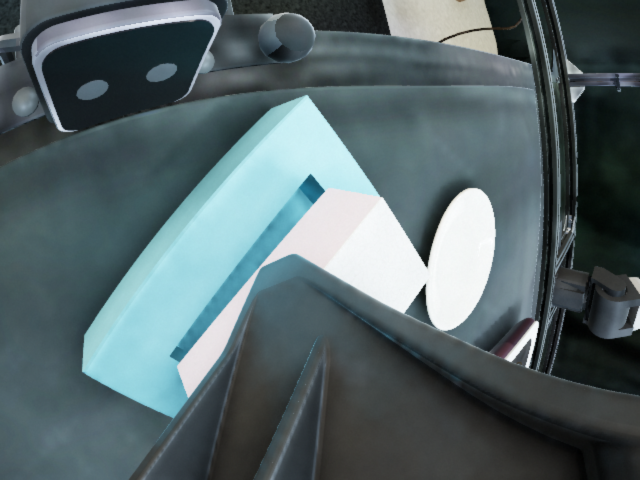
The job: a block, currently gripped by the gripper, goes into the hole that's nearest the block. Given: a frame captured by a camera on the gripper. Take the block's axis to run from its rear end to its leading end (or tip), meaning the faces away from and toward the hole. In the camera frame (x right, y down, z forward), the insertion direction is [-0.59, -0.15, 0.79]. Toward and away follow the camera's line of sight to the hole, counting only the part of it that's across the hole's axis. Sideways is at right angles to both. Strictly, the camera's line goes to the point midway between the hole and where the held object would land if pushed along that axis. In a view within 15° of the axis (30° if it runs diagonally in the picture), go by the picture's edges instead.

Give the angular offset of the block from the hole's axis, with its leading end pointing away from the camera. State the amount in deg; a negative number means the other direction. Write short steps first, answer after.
Leading end at (288, 307)
10 mm back along its center line: (305, 321)
If it were straight, that would be at (306, 318)
The difference has a component of 0.1 px nearer to the camera
At about 2.64 px/mm, that's 0.1 / 2.64 = 0.0 mm
Its rear end leans asin(0.0 / 10) = 0° that way
So: 0
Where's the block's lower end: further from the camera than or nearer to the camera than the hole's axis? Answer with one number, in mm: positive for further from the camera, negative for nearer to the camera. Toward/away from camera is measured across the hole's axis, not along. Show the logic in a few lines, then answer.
Leading end at (288, 307), hole at (279, 293)
Gap along the axis ≈ 5.2 mm
Pushed straight in, it lands at (280, 302)
Its miss has a component of 5.2 px further from the camera
Scale that way ≈ 2.55 px/mm
Offset = 5.2 / 2.55 = 2.0 mm
So: 2.0
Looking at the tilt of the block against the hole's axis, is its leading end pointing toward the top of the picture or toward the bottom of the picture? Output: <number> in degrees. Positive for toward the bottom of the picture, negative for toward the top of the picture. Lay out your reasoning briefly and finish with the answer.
Leading end at (288, 307)
10 mm back along its center line: (305, 321)
If it were straight, that would be at (306, 318)
The difference has a component of 3.3 px toward the bottom of the picture
At about 3.47 px/mm, that's 3.3 / 3.47 = 1.0 mm
Its rear end leans asin(1.0 / 10) = 6° that way, so its leading end points toward the top of the picture
So: -6
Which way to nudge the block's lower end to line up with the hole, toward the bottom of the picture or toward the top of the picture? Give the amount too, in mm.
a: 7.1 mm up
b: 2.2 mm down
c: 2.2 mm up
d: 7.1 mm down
c
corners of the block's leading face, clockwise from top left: (328, 186), (380, 255), (256, 406), (176, 366)
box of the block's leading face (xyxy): [176, 186, 380, 406]
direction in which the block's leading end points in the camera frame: [-0.54, -0.23, 0.81]
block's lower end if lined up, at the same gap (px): (287, 298)
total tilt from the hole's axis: 5 degrees
